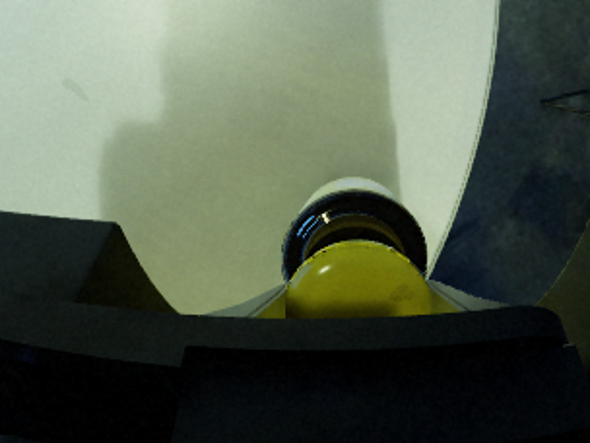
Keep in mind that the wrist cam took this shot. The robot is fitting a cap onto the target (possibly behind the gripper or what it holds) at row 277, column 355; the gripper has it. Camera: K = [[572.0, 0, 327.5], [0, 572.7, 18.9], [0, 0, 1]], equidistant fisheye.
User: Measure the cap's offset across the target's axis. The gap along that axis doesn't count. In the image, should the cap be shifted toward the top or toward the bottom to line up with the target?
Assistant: Toward the top
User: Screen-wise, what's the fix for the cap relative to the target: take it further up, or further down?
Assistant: Take it further up on the screen.
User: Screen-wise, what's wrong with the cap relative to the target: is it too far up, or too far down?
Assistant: It's too far down on the screen.
